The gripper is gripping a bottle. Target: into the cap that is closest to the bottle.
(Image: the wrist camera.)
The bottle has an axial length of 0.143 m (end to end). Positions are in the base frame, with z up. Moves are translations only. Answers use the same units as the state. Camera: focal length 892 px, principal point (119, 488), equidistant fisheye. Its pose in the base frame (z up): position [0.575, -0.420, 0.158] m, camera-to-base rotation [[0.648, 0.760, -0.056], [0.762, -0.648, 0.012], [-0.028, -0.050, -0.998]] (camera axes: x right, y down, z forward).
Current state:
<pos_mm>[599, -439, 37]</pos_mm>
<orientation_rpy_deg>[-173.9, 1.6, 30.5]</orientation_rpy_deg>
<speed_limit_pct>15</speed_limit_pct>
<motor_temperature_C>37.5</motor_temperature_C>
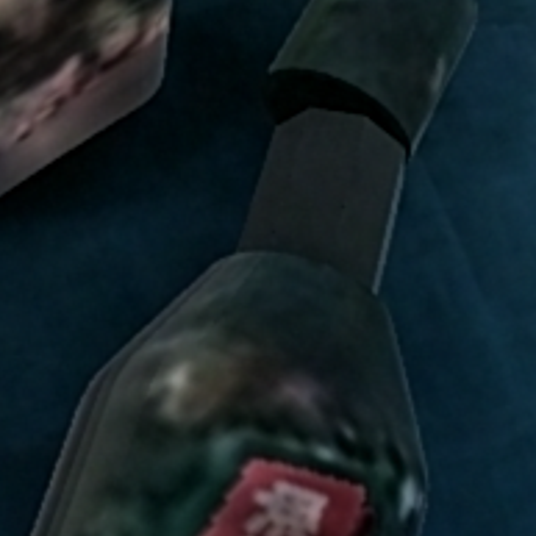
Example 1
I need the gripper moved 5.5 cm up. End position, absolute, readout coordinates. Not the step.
[599, -439, 92]
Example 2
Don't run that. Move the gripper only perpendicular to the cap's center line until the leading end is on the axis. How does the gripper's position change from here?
[-3, -1, -2]
